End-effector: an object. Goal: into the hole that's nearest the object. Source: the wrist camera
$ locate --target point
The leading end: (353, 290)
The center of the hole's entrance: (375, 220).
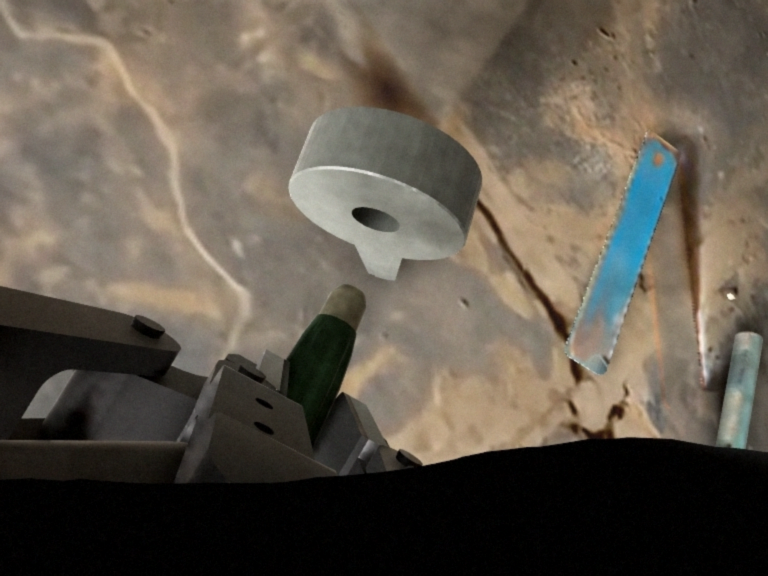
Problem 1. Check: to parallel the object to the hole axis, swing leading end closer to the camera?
yes
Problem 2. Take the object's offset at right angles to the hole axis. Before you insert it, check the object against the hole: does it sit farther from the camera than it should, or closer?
Closer
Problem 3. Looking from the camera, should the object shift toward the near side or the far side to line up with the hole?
Far side
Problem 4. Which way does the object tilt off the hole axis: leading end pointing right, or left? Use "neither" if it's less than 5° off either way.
right
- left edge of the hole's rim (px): (351, 211)
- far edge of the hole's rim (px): (372, 229)
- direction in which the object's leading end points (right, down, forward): [0.37, -0.80, 0.48]
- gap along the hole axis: 26 mm
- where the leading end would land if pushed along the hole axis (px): (380, 209)
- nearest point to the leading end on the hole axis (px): (349, 297)
